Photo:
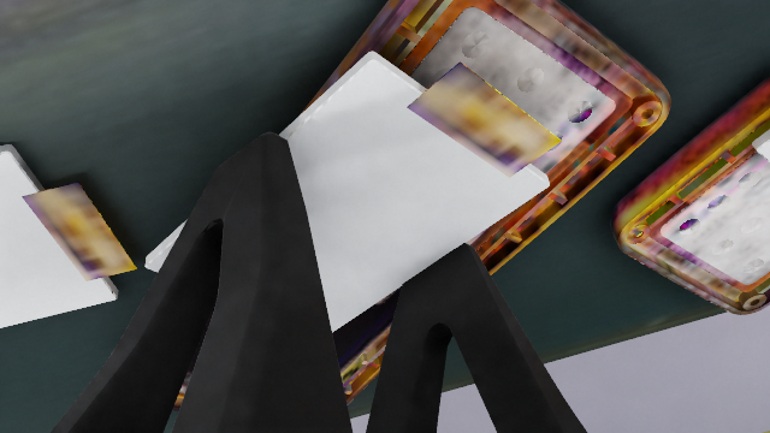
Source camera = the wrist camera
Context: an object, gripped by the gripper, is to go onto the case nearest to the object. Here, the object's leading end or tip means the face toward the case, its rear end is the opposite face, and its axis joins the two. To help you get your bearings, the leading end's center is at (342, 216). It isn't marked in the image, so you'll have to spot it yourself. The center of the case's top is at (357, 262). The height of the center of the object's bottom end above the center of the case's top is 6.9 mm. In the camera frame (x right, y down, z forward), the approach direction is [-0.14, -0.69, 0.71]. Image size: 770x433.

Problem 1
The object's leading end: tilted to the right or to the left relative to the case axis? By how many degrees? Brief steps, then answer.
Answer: Leading end at (342, 216)
10 mm back along its center line: (347, 263)
If it were straight, that would be at (349, 259)
The difference has a component of 2.5 px to the left
At about 6.14 px/mm, that's 2.5 / 6.14 = 0.4 mm
Its rear end leans asin(0.4 / 10) = 2° that way, so its leading end points to the right
Answer: right, 2°
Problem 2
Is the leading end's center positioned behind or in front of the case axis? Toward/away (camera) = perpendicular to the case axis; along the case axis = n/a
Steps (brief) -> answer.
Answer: Leading end at (342, 216), case at (357, 262)
Gap along the axis ≈ 6.9 mm
Pushed straight on, it lands at (338, 190)
Its miss has a component of 74.0 px toward the viewer
Scale that way ≈ 3.74 px/mm
Offset = 74.0 / 3.74 = 19.8 mm
Answer: in front
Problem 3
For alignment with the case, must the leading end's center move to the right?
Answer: yes
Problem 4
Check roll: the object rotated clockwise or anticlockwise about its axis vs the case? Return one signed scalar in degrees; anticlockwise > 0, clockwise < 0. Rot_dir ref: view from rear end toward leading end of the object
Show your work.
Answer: Across its leading end, its midline runs from (241, 295) to (469, 118)
Matched to the case, that would run from (257, 301) to (452, 108)
So it's rolled about 7° clockwise
Answer: -7
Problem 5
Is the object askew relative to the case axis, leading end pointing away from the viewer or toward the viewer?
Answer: toward
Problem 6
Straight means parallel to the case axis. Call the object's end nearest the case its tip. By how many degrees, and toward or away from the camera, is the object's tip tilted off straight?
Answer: 5 degrees, toward the camera.
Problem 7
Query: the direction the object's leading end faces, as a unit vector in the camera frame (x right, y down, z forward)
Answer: [-0.11, -0.76, 0.64]
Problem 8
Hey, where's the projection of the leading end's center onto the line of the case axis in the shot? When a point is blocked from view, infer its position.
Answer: (362, 288)
